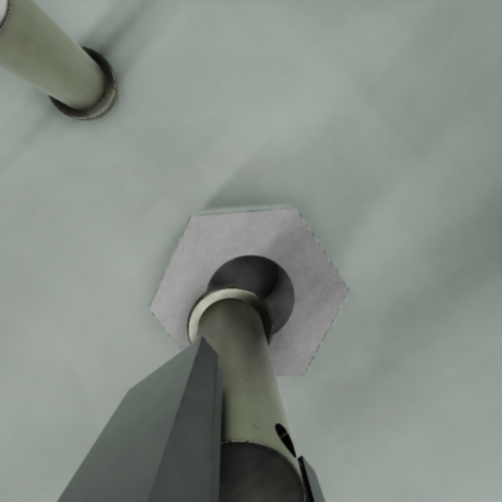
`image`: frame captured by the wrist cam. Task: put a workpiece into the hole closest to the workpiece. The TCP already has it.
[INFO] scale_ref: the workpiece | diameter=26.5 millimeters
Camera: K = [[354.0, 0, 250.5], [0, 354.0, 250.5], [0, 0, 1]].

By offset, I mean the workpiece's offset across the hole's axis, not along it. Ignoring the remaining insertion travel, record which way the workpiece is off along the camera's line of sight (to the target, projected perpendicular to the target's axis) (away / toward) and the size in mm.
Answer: Away, 7 mm

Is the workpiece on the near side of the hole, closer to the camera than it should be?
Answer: No

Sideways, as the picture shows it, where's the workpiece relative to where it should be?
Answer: Too far left

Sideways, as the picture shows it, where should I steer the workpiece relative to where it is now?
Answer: Further right
